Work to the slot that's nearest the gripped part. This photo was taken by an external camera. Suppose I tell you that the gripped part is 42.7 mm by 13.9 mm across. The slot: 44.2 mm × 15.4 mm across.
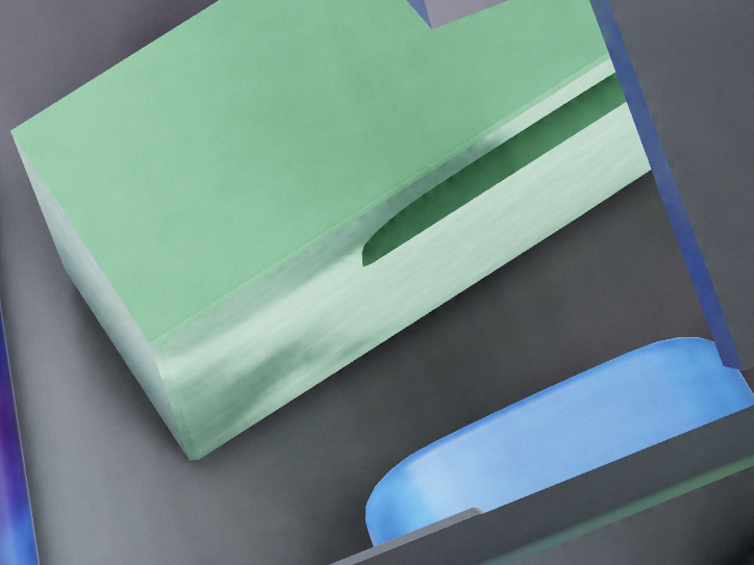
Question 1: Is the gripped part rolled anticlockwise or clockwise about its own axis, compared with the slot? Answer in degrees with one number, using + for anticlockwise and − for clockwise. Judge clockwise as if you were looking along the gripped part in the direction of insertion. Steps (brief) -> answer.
Across its leading end, its midline runs from (359, 502) to (715, 338)
Matched to the slot, that would run from (361, 507) to (714, 334)
So it's rolled about 2° clockwise
Final answer: -2
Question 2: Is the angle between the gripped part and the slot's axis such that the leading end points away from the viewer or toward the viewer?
away
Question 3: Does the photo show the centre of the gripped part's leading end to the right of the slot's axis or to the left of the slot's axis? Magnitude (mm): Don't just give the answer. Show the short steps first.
Leading end at (538, 420), slot at (530, 144)
Gap along the axis ≈ 27.9 mm
Pushed straight in, it lands at (394, 207)
Its miss has a component of 147.9 px to the left
Scale that way ≈ 9.25 px/mm
Offset = 147.9 / 9.25 = 16.0 mm
Final answer: left, 16.0 mm
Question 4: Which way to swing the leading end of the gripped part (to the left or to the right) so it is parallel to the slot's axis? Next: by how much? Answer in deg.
left, 3°
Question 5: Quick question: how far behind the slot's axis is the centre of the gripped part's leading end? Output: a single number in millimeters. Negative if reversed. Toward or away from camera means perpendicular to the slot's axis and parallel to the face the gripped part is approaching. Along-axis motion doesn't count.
-11.8
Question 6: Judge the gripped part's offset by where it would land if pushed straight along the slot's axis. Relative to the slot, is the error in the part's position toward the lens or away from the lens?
Toward the lens
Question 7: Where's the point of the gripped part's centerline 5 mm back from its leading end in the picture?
(557, 454)
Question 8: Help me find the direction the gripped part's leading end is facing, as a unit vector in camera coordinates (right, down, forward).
[-0.36, -0.67, 0.64]
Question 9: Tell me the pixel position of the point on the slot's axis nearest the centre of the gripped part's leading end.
(673, 351)
